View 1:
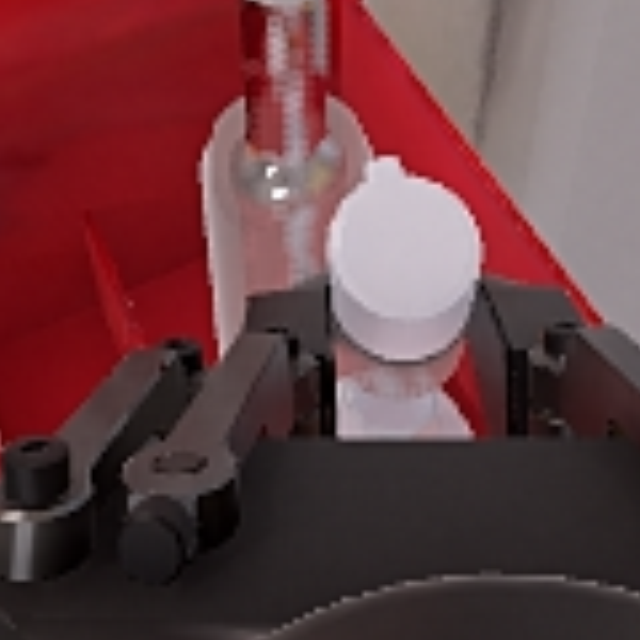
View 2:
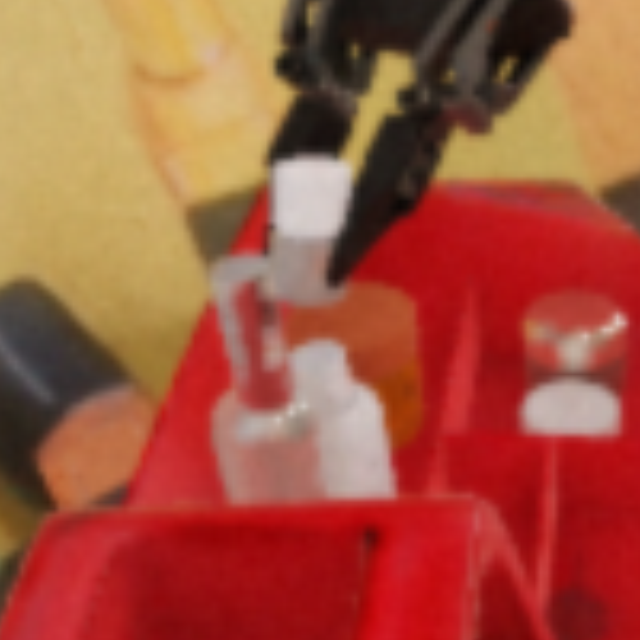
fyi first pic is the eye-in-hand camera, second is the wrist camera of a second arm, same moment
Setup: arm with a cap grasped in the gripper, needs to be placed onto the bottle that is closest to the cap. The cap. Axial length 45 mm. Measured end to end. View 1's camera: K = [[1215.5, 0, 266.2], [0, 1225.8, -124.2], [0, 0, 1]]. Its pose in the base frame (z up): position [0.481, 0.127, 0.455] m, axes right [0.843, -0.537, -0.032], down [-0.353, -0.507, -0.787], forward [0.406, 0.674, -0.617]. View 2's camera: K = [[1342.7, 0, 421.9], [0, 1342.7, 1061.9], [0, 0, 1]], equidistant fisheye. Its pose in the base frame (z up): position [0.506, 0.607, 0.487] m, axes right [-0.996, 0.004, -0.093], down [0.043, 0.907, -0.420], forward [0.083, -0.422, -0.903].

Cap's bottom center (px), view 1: (396, 330)
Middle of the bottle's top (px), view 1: (390, 389)
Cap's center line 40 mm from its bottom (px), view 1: (403, 254)
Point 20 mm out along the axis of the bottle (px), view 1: (394, 333)
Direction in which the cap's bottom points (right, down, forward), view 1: [0.06, 0.59, 0.80]
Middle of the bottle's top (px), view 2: (315, 357)
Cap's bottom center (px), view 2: (308, 294)
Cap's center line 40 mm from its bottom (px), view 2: (312, 180)
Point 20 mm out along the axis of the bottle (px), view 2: (306, 309)
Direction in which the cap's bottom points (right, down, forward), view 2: [-0.07, 0.60, 0.80]
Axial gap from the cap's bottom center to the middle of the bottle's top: 24.8 mm
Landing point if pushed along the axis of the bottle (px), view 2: (319, 353)
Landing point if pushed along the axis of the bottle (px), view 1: (391, 401)
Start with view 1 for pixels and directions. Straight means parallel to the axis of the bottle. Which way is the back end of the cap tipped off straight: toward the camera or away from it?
The back end is tipped toward the camera.
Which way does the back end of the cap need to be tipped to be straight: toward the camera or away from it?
The back end needs to be tipped away from the camera.
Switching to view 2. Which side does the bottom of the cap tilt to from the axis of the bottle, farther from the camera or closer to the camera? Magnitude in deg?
Closer, 10.7°
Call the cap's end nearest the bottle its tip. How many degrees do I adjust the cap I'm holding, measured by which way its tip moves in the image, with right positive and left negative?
11.2°
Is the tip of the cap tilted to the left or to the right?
The tip is tilted to the left.
